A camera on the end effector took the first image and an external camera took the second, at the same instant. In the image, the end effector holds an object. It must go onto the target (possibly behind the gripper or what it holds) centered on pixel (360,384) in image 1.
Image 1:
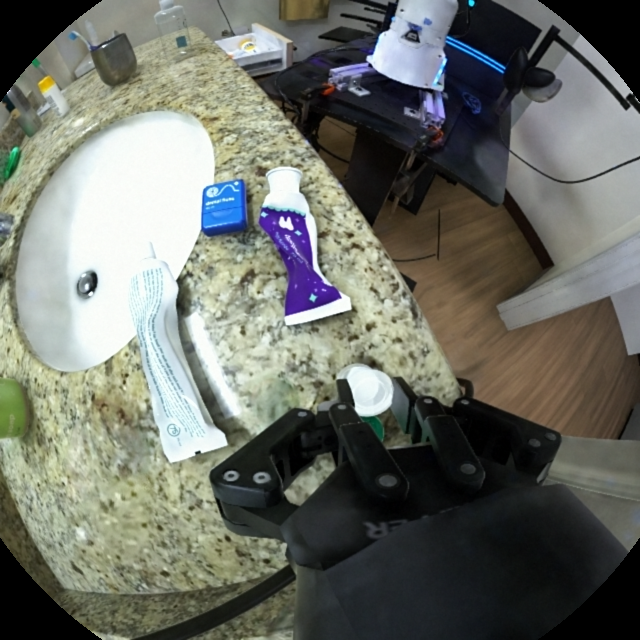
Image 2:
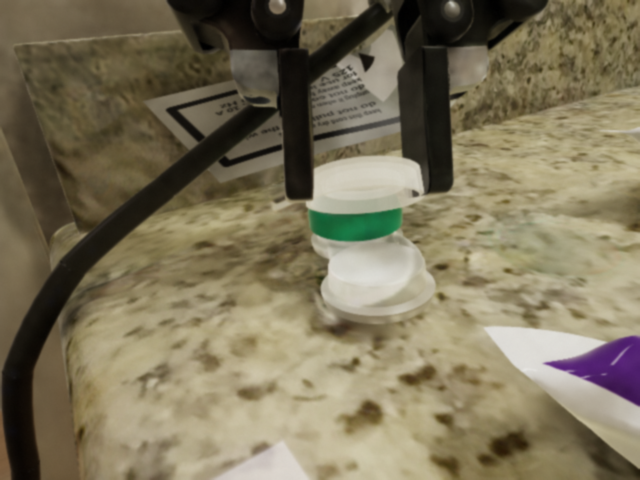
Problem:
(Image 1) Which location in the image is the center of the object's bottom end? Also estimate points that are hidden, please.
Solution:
[368, 390]

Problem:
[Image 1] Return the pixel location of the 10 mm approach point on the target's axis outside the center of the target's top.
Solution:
[363, 385]

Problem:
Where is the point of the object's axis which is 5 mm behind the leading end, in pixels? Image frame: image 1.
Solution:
[369, 395]

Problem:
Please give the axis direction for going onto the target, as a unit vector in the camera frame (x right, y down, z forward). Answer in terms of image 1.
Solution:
[-0.08, 0.23, 0.97]

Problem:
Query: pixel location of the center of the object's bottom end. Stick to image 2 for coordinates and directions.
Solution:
[364, 202]

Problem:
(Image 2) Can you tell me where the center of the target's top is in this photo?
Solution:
[375, 261]

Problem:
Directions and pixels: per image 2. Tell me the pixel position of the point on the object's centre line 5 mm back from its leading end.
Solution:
[363, 184]

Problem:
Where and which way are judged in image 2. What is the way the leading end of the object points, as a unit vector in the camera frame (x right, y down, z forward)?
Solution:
[0.06, 0.99, -0.16]

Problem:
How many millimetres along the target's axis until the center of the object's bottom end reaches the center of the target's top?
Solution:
17 mm

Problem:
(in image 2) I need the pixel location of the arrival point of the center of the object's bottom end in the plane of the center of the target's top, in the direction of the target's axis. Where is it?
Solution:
[367, 255]

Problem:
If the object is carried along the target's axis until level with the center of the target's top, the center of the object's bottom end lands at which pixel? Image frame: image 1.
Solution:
[362, 390]

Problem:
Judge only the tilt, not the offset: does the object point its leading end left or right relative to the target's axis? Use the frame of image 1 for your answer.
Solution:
right

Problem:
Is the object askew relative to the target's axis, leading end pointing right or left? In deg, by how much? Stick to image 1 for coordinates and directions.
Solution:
right, 4 deg

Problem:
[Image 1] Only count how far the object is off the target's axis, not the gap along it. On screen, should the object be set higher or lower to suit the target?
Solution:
higher

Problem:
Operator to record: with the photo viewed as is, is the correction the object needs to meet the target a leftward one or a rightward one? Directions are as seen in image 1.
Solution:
Leftward

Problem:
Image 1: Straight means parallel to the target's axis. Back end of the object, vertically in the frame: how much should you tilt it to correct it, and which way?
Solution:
34°, up

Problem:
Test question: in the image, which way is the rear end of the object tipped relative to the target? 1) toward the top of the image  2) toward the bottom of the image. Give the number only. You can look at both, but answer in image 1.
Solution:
2

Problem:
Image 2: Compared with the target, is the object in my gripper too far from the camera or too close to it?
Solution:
It's too far from the camera.

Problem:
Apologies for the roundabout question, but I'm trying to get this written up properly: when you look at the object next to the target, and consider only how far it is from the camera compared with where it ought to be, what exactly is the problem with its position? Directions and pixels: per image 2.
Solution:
It's too far from the camera

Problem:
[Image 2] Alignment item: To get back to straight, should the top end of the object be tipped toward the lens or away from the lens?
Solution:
The top end should be tipped 34° toward the lens.

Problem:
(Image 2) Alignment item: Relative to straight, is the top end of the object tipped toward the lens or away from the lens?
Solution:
The top end is tipped 34° away from the lens.
